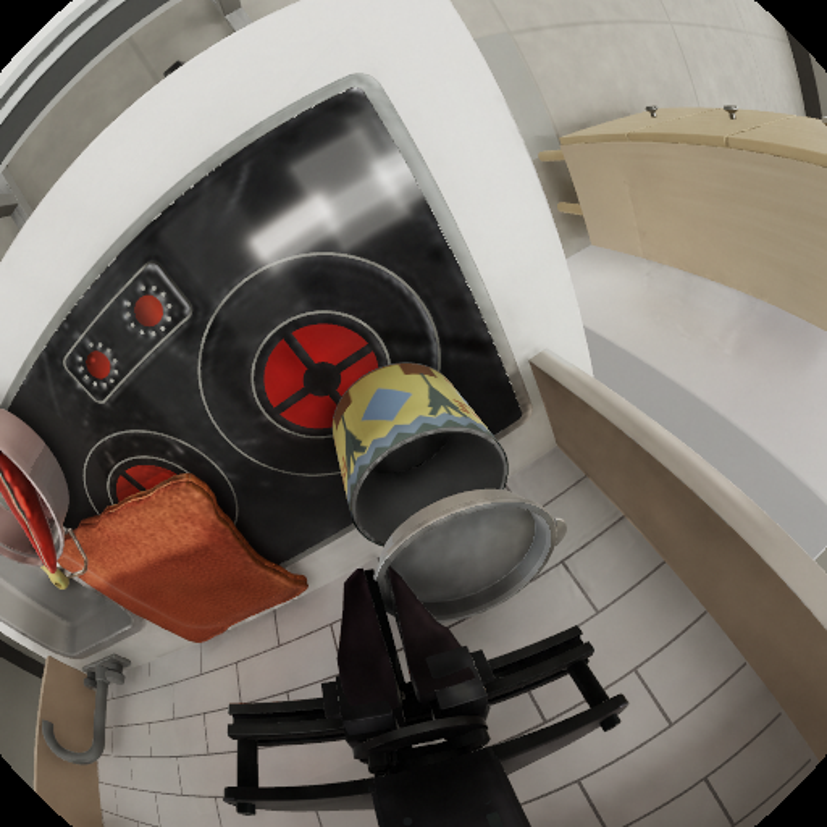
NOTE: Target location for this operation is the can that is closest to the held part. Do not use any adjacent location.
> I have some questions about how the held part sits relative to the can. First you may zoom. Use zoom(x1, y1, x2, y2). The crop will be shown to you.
zoom(310, 400, 580, 670)
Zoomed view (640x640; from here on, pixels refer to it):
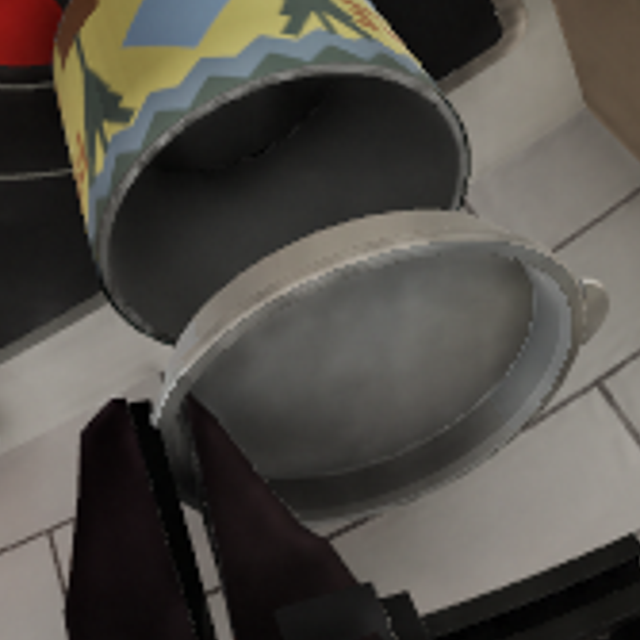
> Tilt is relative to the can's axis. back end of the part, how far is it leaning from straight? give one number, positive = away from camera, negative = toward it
-5°
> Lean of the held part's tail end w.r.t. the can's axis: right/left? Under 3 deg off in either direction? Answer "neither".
neither
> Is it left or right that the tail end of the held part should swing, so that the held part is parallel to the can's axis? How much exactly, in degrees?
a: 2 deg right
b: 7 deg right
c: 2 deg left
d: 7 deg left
a
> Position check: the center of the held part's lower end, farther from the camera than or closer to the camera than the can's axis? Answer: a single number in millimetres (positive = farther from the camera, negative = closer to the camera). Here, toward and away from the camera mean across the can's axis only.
+6.7
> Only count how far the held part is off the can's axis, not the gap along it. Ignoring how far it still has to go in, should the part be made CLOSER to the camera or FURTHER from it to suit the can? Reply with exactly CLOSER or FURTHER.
CLOSER
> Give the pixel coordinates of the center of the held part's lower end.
(359, 359)
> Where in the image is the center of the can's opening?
(293, 228)
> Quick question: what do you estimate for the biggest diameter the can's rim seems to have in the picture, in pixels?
370
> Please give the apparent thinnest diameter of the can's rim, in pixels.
242
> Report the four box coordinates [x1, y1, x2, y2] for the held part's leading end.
[163, 209, 535, 471]
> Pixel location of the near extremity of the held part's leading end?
(299, 237)
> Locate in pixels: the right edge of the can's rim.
(457, 145)
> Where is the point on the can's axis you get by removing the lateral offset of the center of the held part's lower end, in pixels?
(347, 338)
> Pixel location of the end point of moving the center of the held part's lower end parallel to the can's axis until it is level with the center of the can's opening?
(305, 251)
